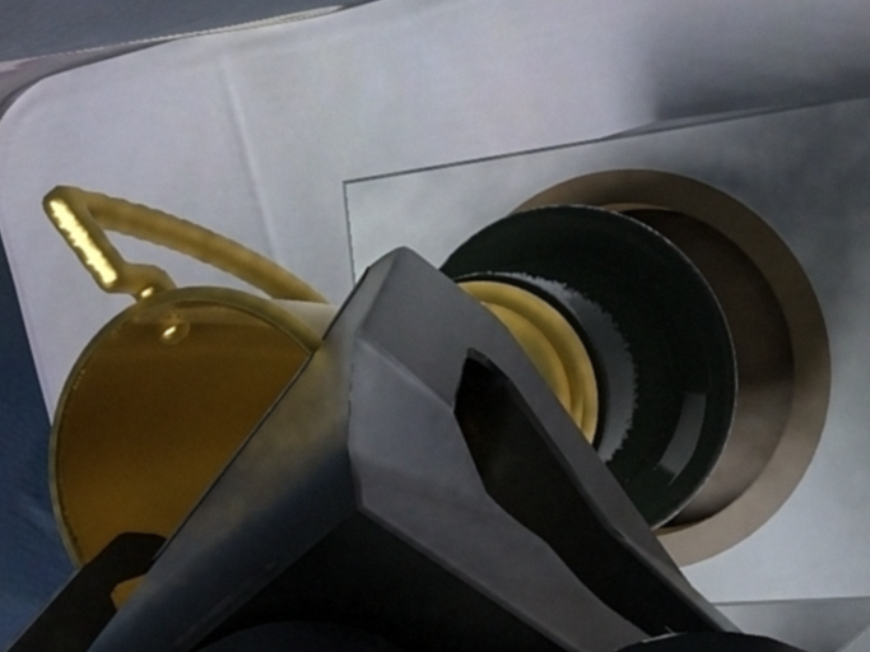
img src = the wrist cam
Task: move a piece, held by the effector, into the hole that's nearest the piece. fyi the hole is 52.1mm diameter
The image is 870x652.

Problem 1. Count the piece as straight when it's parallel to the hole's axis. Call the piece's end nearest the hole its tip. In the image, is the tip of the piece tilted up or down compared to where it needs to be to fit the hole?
up
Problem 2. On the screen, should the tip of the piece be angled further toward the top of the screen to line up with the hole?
No
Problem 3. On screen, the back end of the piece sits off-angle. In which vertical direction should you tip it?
Up
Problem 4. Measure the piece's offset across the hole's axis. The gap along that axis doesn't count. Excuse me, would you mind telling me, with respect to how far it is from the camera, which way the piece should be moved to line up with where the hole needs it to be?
Nearer the camera
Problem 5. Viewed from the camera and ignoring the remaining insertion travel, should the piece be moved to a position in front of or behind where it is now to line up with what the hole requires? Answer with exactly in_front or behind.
in_front
